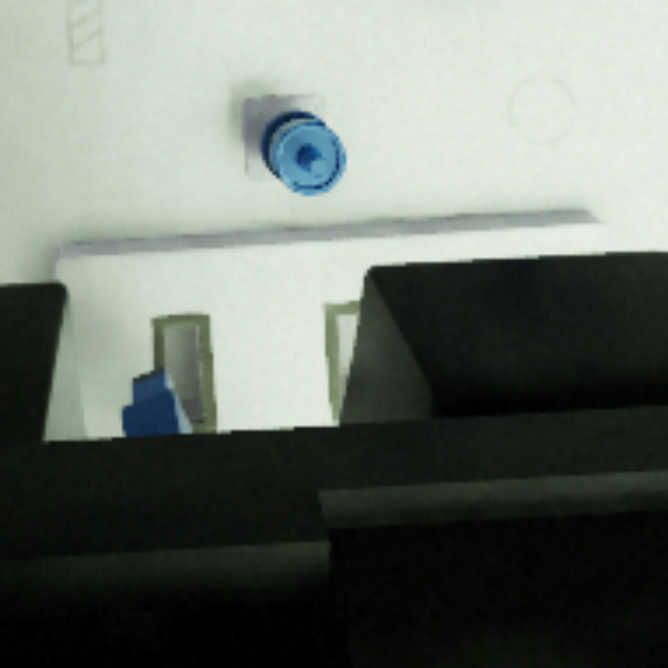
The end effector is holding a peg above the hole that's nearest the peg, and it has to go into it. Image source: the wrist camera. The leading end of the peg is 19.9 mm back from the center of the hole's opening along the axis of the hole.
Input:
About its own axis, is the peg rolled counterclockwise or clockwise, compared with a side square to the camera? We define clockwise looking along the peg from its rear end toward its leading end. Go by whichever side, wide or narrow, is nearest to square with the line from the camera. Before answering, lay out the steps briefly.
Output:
Across its leading end, its midline runs from (150, 423) to (183, 410)
Square to the camera, that would run from (148, 418) to (184, 415)
So it's rolled about 18° counterclockwise
Answer: Counterclockwise

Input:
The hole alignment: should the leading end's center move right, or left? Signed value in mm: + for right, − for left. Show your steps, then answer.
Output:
Leading end at (166, 416), hole at (184, 375)
Gap along the axis ≈ 19.9 mm
Pushed straight in, it lands at (161, 369)
Its miss has a component of 21.8 px left
Scale that way ≈ 4.9 px/mm
Offset = 21.8 / 4.9 = 4.4 mm
Answer: +4.4

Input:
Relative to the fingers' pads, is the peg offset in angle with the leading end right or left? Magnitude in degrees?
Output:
Unclear from this view: somewhere between 21 degrees left and 14 degrees right. A closer look or another angle would help.

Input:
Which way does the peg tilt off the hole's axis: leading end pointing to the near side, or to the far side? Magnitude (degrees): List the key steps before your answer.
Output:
Leading end at (166, 416)
10 mm back along its center line: (169, 453)
If it were straight, that would be at (170, 445)
The difference has a component of 8.9 px to the far side
At about 6.08 px/mm, that's 8.9 / 6.08 = 1.5 mm
Its rear end leans asin(1.5 / 10) = 9° that way, so its leading end points to the near side
Answer: Near side, 9 degrees

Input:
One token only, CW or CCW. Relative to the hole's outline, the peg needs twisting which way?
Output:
CW

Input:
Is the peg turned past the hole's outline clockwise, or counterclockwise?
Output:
counterclockwise

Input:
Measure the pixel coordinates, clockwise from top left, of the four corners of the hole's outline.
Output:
(163, 327), (199, 325), (205, 423), (168, 425)

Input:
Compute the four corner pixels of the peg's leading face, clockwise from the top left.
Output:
(131, 378), (164, 365), (202, 454), (168, 467)

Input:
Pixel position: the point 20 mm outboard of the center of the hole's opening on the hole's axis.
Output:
(192, 423)

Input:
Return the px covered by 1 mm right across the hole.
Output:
4.9

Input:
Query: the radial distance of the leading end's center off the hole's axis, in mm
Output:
4.8 mm
